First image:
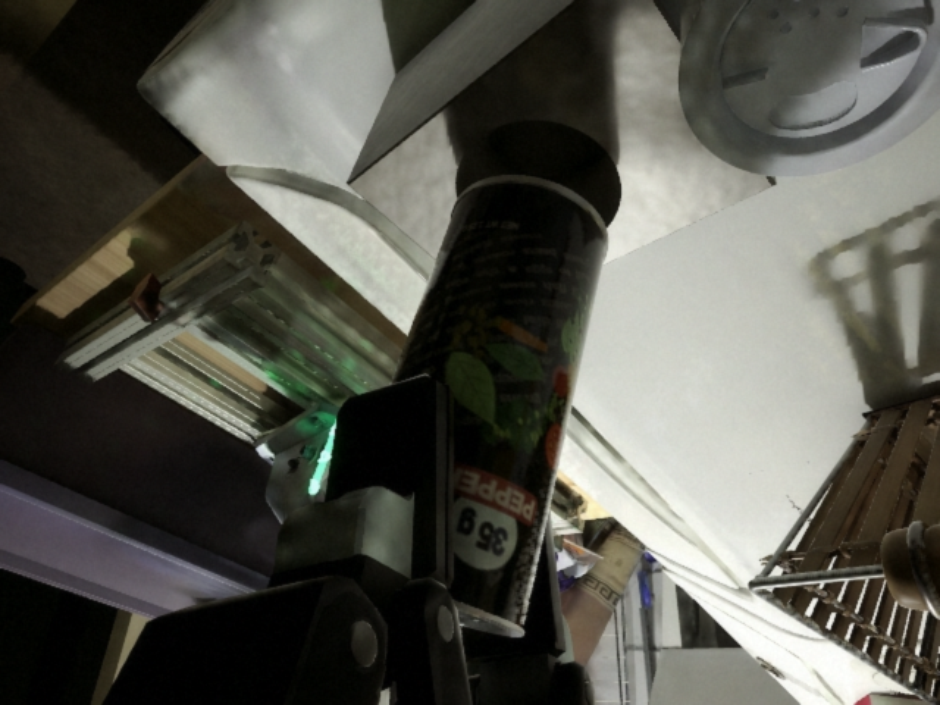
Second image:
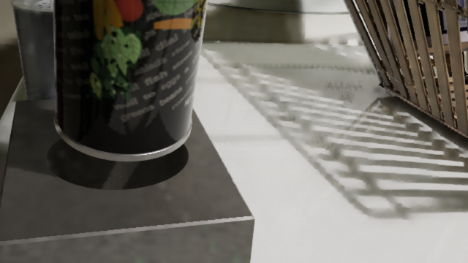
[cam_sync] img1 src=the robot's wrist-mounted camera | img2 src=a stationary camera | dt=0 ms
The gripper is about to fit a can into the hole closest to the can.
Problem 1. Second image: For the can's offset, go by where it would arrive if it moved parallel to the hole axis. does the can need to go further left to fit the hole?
yes

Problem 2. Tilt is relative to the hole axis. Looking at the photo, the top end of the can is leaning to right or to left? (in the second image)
right

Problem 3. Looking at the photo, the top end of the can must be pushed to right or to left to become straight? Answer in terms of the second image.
left

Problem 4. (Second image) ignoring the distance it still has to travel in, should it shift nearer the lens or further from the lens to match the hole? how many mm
further from the lens, 2 mm

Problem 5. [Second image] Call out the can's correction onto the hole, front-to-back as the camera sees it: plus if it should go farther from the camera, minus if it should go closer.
+2 mm

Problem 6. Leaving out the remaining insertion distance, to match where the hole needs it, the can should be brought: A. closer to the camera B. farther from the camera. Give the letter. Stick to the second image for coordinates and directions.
B

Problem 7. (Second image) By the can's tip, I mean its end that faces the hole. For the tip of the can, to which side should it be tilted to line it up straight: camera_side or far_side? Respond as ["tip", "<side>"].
["tip", "camera_side"]

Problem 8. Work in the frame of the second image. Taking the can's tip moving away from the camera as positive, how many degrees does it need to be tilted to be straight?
-10°

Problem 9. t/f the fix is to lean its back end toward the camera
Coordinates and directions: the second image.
false
